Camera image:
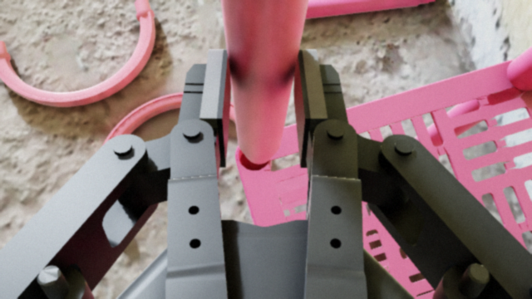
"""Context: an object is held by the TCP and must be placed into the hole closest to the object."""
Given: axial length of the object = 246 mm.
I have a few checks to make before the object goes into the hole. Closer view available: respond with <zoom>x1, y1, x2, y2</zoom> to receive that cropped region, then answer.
<zoom>220, 90, 330, 200</zoom>
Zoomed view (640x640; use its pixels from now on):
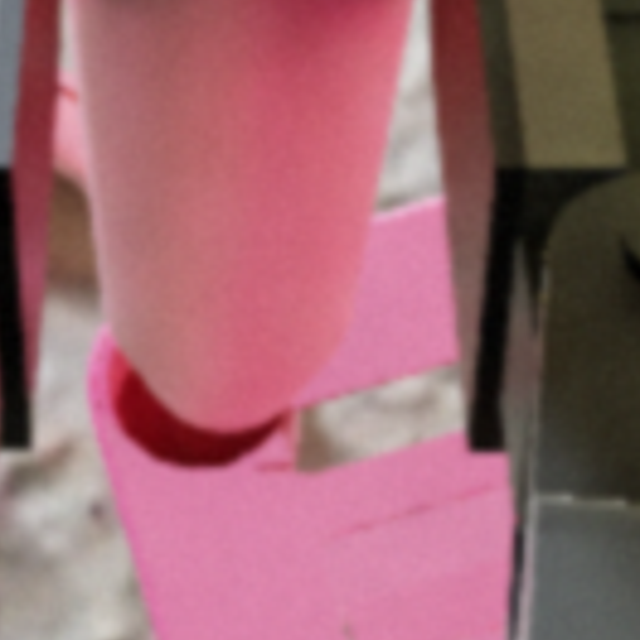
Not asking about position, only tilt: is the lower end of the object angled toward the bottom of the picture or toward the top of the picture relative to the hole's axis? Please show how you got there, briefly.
Lower end at (226, 349)
50 mm back along its center line: (231, 207)
If it were straight, that would be at (224, 228)
The difference has a component of 20.5 px toward the top of the picture
At about 10.83 px/mm, that's 20.5 / 10.83 = 1.9 mm
Its rear end leans asin(1.9 / 50) = 2° that way, so its lower end points toward the bottom of the picture
Answer: Down
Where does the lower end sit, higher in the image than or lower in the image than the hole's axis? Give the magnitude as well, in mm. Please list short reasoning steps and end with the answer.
Lower end at (226, 349), hole at (198, 379)
Gap along the axis ≈ 31.5 mm
Pushed straight in, it lands at (227, 407)
Its miss has a component of 27.6 px toward the bottom of the picture
Scale that way ≈ 8.35 px/mm
Offset = 27.6 / 8.35 = 3.3 mm
Answer: Lower, 3.3 mm
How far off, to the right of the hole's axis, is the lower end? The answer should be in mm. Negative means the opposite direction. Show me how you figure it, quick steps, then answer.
Lower end at (226, 349), hole at (198, 379)
Gap along the axis ≈ 31.5 mm
Pushed straight in, it lands at (227, 407)
Its miss has a component of 29.0 px to the right
Scale that way ≈ 8.59 px/mm
Offset = 29.0 / 8.59 = 3.4 mm
Answer: 3.4
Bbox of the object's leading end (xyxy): [141, 268, 311, 431]
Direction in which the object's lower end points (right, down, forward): [-0.02, 0.25, 0.97]
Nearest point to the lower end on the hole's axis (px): (194, 319)
